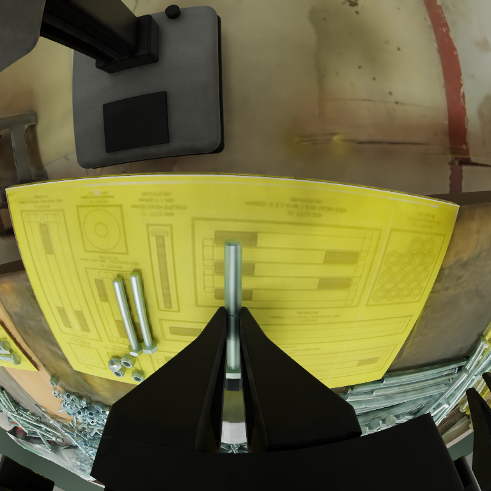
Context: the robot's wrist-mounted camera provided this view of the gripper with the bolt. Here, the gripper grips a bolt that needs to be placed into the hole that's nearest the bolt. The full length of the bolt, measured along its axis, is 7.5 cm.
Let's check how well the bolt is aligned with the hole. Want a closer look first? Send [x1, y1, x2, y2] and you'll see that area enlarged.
[130, 270, 300, 440]
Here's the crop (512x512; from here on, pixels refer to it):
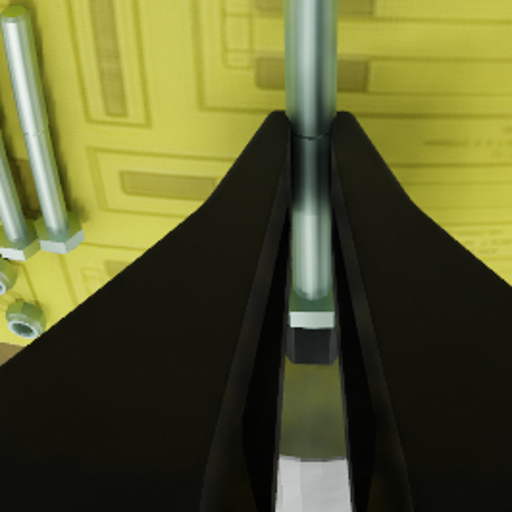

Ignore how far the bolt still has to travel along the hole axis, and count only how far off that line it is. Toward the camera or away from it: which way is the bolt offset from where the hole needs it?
Toward

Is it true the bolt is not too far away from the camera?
Yes

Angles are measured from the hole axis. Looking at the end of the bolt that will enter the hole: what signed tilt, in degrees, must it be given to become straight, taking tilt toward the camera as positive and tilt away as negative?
-5°

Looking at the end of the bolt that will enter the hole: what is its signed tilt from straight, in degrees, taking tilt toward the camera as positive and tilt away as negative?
5°

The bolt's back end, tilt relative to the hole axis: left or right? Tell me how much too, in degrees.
1 degree left

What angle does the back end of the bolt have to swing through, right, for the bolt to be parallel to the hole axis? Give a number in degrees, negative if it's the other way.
1

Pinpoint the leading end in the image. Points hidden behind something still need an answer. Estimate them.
(312, 304)

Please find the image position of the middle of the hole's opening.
(312, 337)

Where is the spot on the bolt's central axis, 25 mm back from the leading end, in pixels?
(311, 206)

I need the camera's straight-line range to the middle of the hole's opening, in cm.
15.8 cm

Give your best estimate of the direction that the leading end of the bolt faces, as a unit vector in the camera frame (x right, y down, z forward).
[-0.02, 0.94, 0.33]

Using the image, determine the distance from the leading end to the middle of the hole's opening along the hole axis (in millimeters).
20

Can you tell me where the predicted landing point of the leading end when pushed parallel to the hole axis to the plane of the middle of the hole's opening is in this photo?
(311, 358)

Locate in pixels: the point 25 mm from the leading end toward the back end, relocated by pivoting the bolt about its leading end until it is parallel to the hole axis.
(314, 215)
